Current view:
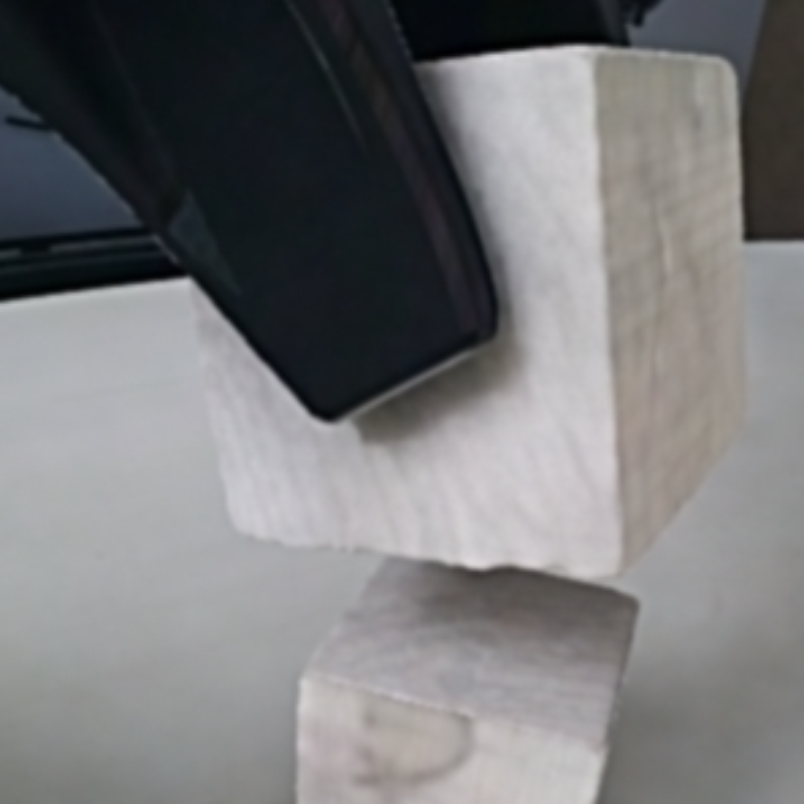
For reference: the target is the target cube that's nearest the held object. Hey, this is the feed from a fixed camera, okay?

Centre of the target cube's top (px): (487, 627)
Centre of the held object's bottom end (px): (508, 479)
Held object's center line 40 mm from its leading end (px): (477, 151)
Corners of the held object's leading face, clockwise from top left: (230, 541), (436, 414), (750, 429), (625, 585)
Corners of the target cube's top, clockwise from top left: (394, 531), (644, 590), (609, 749), (297, 670)
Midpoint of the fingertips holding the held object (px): (532, 297)
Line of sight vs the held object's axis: 70.5 degrees
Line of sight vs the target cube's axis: 56.8 degrees
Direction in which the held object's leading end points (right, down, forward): [0.06, 0.92, 0.39]
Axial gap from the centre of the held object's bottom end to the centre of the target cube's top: 21.7 mm
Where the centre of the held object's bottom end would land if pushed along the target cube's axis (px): (485, 626)
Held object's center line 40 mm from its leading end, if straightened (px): (564, 157)
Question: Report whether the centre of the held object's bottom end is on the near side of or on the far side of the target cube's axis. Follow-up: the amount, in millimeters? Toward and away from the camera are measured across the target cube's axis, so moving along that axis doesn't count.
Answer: Far side, 0.2 mm
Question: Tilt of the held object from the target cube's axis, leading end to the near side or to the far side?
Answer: Near side
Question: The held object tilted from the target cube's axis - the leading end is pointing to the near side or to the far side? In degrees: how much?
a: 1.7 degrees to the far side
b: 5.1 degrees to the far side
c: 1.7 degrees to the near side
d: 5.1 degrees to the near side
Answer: d
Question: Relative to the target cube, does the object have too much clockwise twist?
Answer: Yes.
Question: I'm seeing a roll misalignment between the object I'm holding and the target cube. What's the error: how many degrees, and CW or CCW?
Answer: 13.2° CW
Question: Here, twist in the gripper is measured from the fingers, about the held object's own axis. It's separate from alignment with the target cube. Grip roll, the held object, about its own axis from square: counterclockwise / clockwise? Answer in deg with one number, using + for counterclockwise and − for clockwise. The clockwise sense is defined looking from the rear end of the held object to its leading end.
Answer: -1.0
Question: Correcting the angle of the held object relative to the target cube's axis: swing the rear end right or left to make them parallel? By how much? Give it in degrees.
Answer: Right, 14.2 degrees
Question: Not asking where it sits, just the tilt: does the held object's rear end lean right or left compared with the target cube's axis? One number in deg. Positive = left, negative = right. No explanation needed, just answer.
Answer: +14.2
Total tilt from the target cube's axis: 15.1 degrees
